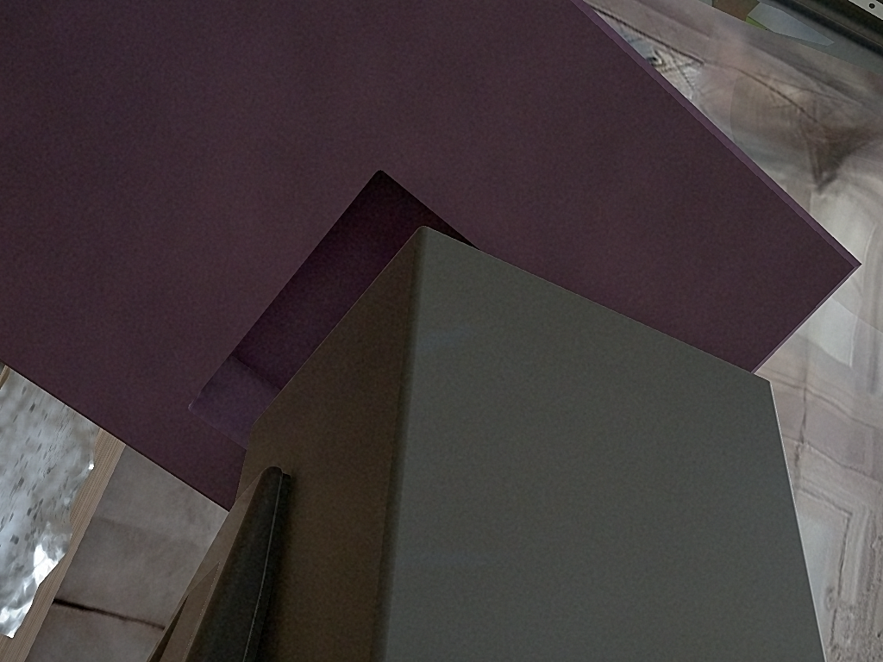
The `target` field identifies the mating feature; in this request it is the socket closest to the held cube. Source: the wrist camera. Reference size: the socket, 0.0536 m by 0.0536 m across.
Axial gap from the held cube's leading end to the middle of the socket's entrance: 29.2 mm
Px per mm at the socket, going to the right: 5.8
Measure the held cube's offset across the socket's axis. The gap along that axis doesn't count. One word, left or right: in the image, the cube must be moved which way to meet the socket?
left
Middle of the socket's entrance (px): (404, 386)
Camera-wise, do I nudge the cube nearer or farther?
farther
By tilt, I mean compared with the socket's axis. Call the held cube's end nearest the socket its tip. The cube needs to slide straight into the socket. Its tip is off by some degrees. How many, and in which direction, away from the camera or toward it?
34.0 degrees, toward the camera.
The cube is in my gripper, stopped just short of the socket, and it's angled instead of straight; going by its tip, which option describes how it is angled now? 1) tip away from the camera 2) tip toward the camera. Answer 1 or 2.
2
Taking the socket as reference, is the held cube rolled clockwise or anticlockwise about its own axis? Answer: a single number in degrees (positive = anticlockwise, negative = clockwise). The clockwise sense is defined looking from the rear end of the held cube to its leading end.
9.2
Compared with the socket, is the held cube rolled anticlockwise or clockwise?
Anticlockwise
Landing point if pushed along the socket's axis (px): (475, 335)
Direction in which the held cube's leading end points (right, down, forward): [0.06, -0.80, 0.60]
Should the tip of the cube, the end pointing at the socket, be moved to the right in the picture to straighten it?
No
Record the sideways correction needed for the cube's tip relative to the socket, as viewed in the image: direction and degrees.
Left, 9.8°
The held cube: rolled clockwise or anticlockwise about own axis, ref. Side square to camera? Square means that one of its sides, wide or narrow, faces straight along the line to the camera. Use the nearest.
Clockwise
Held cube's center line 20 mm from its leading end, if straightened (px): (510, 471)
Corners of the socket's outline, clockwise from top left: (379, 167), (620, 364), (425, 571), (186, 408)
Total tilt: 35.2°
